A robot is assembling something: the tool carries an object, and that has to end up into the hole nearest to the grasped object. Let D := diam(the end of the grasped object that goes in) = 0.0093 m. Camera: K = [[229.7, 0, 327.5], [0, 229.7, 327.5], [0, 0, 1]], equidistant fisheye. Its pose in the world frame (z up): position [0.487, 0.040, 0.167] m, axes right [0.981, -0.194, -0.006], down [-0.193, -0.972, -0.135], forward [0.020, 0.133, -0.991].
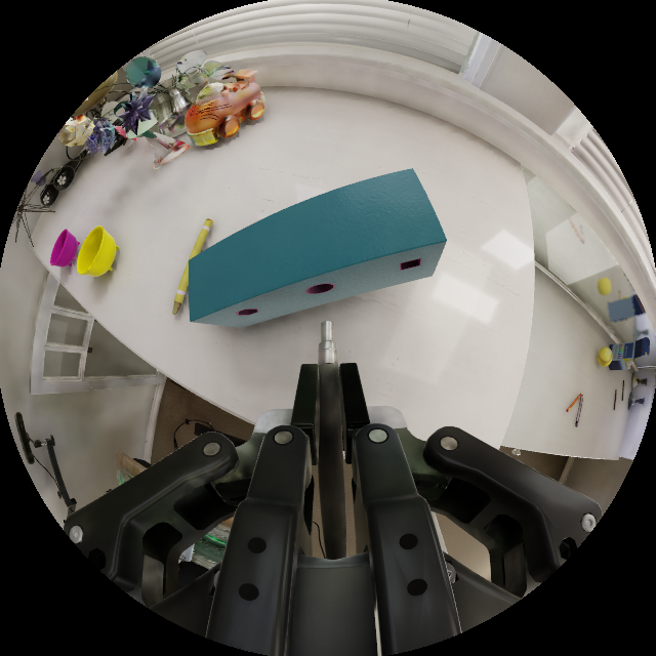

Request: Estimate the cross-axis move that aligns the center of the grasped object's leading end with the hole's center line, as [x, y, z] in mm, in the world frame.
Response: [0.0, 0.0, 0.1]
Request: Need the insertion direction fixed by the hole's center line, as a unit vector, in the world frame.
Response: [0.00, 1.00, 0.00]
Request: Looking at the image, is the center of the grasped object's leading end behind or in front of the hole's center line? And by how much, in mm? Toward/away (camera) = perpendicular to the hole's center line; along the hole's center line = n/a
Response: 0 mm
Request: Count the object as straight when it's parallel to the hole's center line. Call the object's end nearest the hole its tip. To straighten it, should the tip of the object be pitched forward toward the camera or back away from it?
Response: The tip should be pitched forward toward the camera.
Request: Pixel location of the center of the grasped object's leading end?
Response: x=327, y=323
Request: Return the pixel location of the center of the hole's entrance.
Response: x=320, y=288
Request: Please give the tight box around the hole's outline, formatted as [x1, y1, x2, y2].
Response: [307, 283, 333, 293]
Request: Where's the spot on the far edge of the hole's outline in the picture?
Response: x=321, y=292
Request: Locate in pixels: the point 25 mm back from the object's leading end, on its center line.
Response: x=328, y=372
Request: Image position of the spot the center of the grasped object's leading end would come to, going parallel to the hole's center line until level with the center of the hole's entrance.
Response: x=320, y=289
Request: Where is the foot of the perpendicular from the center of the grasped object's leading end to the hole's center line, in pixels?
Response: x=327, y=323
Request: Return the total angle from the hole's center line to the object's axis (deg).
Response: 20.1
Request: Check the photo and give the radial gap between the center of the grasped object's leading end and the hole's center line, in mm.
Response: 0
